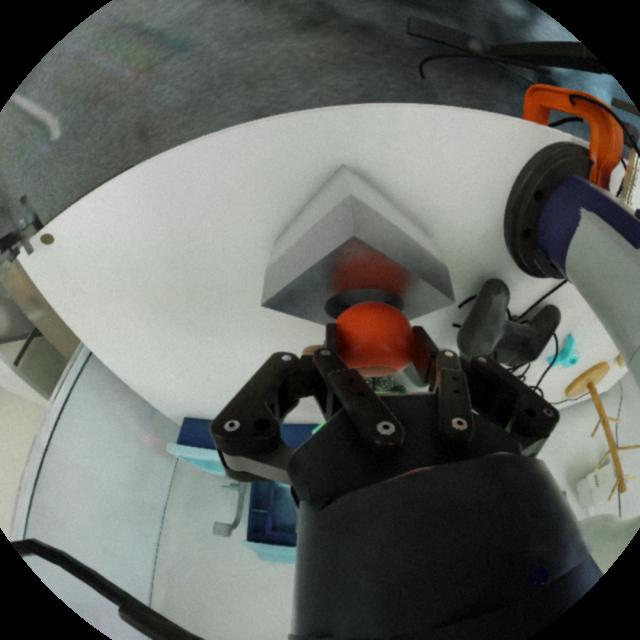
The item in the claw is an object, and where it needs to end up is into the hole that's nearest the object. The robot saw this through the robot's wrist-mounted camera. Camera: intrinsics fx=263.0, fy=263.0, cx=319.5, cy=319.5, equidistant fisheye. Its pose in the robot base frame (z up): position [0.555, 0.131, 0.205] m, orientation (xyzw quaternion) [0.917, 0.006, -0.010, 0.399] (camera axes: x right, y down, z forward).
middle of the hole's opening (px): (364, 308)
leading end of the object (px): (371, 311)
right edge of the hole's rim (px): (404, 306)
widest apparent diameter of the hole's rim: 80 px
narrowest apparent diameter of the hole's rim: 34 px
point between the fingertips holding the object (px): (373, 336)
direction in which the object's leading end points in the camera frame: [0.04, -0.91, 0.41]
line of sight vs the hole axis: 65°
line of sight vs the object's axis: 64°
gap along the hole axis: 0.7 mm
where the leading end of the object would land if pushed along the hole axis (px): (371, 310)
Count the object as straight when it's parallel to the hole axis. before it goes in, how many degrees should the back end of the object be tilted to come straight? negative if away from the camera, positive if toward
-2°
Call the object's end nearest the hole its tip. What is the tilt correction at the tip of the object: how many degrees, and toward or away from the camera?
2° toward the camera
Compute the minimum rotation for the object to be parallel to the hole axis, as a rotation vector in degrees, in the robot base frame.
[1, 1, 0]
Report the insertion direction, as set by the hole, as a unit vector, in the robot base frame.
[0.00, 0.35, -0.94]
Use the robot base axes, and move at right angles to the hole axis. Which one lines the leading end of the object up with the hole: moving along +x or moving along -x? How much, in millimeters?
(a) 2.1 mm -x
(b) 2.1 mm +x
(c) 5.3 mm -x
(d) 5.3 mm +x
c
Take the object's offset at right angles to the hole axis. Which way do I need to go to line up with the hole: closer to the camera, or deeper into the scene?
Closer to the camera.
